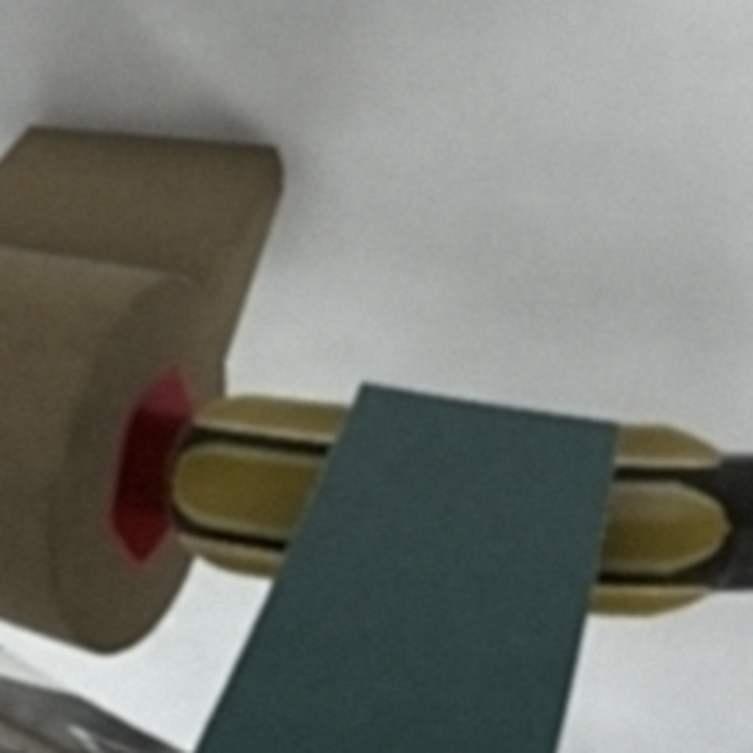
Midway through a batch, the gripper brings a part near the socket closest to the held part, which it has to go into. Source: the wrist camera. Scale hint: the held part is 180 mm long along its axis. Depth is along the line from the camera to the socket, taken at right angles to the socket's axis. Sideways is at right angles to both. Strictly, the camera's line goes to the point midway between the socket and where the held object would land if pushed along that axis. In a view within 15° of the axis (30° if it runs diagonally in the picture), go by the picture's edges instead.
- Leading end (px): (177, 473)
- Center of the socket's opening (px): (157, 470)
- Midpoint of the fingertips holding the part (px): (484, 505)
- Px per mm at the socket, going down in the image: 7.8
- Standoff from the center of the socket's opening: 5.6 mm
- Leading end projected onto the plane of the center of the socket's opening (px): (133, 463)

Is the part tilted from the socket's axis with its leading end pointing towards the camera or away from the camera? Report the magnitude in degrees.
Away, 1°

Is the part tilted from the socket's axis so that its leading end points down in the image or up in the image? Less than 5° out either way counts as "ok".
ok

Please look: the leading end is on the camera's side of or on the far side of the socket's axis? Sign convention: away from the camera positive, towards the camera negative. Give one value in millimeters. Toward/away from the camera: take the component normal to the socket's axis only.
-7.6

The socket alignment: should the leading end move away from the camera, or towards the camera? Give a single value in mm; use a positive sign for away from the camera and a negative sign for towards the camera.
+7.6
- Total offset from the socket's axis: 7.6 mm
